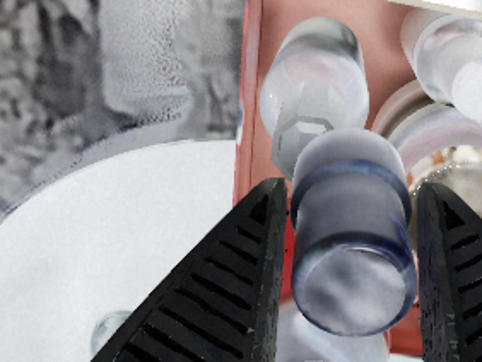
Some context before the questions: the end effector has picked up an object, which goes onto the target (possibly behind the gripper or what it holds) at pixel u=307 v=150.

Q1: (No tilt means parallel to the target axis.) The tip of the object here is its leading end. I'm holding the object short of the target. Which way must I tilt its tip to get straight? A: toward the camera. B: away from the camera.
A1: B

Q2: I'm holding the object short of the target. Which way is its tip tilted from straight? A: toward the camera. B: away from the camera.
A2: A

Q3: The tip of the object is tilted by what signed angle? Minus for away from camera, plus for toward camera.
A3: +5°

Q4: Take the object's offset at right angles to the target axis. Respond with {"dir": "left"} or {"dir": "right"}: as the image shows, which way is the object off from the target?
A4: {"dir": "right"}

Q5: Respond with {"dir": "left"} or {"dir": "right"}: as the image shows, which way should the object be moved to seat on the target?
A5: {"dir": "left"}

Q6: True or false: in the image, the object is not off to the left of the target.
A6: True
